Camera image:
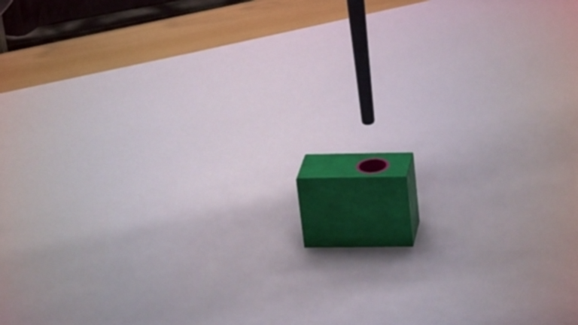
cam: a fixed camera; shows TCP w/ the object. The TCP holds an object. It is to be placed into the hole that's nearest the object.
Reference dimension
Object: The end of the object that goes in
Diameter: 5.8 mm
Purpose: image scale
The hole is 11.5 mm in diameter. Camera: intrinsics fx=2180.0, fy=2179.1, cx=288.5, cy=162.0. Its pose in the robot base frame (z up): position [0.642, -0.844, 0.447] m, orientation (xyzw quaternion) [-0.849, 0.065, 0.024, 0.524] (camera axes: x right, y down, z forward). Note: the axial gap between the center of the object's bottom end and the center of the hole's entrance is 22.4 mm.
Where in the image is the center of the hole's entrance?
(372, 165)
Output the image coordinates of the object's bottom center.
(368, 123)
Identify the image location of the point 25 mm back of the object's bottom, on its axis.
(362, 68)
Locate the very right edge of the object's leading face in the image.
(374, 122)
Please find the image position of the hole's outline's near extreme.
(373, 172)
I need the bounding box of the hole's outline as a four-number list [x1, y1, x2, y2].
[358, 159, 386, 172]
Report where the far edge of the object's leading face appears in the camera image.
(368, 120)
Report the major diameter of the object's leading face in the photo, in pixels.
13
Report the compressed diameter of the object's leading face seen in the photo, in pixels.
6
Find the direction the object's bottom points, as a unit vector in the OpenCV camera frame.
[0.11, 0.88, 0.46]
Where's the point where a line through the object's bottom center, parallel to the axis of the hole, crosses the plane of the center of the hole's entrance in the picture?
(373, 171)
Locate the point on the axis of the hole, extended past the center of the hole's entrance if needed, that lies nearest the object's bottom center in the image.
(367, 117)
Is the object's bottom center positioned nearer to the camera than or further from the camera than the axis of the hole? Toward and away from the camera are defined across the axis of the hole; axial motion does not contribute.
Nearer
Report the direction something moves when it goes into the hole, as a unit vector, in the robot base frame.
[0.00, 0.00, -1.00]
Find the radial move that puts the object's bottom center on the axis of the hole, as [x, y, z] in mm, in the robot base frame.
[0.3, 5.3, 0.0]
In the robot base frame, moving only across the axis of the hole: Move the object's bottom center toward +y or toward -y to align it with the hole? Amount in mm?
5.3 mm +y
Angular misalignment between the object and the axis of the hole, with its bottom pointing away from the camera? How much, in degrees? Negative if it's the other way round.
1
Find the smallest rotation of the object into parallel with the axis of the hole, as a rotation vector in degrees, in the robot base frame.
[-1, 0, 0]
